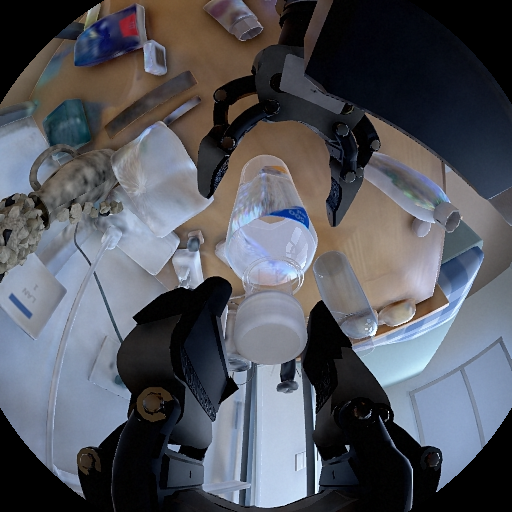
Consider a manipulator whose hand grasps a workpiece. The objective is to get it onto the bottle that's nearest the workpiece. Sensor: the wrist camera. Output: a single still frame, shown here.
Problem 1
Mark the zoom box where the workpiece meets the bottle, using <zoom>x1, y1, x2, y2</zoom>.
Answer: <zoom>180, 250, 310, 380</zoom>
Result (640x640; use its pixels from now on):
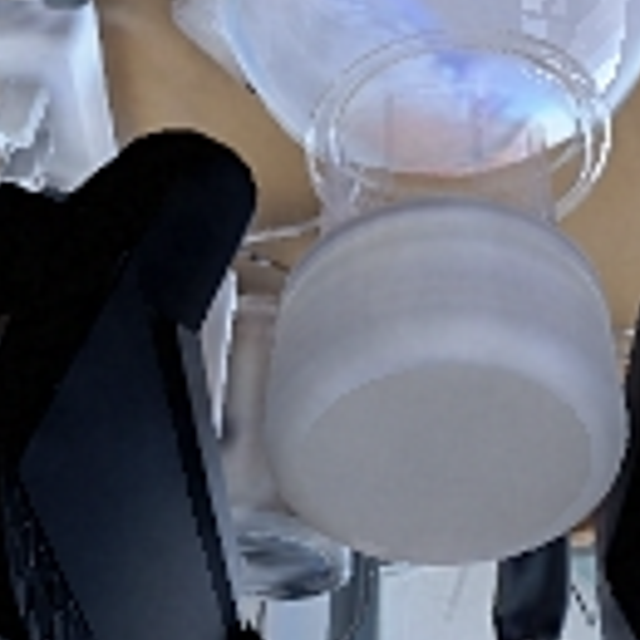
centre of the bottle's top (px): (440, 259)

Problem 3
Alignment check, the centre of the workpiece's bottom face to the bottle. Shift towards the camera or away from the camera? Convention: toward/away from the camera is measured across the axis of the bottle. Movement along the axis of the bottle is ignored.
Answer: away

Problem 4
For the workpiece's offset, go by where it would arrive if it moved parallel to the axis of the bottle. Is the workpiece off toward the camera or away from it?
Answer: toward
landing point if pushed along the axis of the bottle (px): (439, 243)

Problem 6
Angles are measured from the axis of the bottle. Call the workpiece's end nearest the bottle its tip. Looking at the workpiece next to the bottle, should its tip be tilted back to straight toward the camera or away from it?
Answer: Its tip should be tilted back toward the camera.

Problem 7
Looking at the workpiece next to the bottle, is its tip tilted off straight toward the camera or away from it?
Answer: Its tip is tilted off away from the camera.
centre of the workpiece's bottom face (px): (442, 327)
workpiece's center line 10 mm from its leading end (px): (444, 404)
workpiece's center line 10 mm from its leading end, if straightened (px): (445, 422)
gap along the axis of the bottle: 9.9 mm
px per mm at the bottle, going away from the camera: 6.2
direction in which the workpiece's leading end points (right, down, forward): [0.04, -0.40, 0.91]
